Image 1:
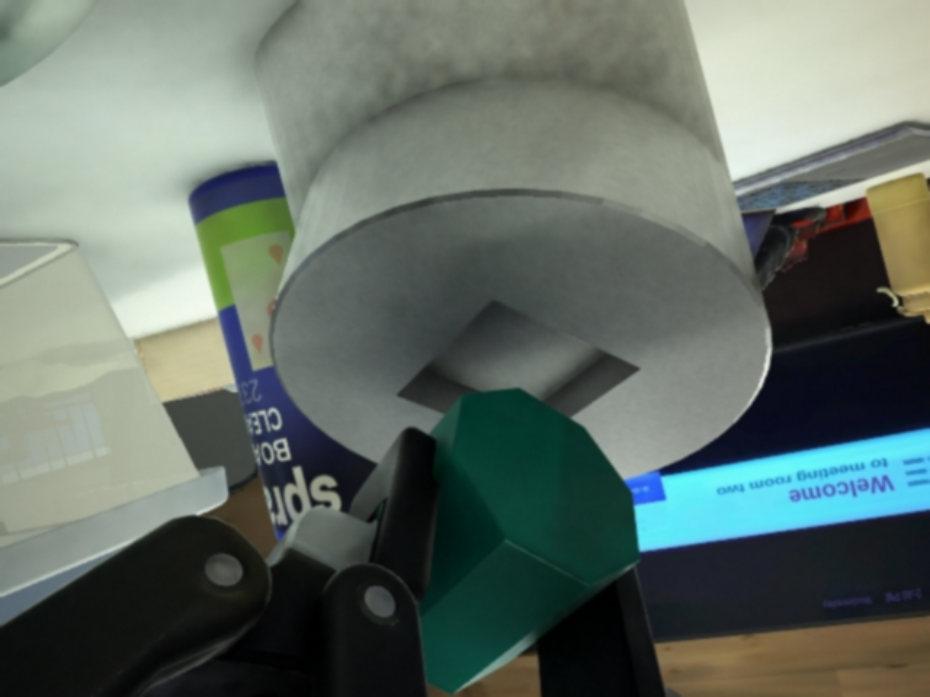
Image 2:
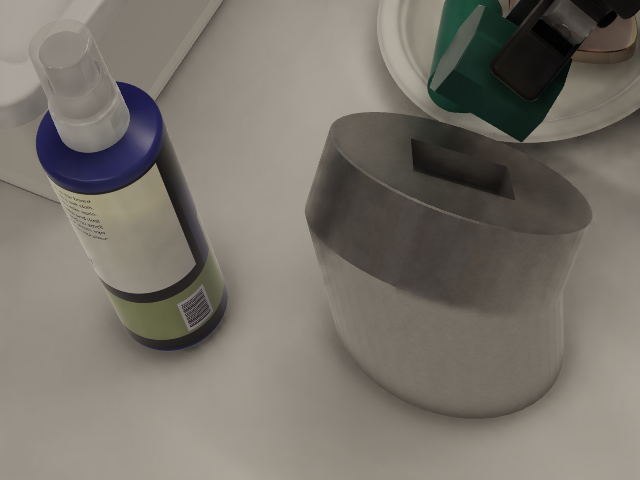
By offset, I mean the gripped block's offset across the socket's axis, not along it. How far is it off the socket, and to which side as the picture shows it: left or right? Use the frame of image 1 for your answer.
3.7 mm to the left
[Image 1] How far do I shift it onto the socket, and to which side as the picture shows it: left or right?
3.7 mm to the right
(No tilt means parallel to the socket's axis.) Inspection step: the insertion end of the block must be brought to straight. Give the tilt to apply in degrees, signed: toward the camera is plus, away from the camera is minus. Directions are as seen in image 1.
18°
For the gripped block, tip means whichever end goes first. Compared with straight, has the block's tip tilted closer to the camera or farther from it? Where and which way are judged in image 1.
Farther from the camera.
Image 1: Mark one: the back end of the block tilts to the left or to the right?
left
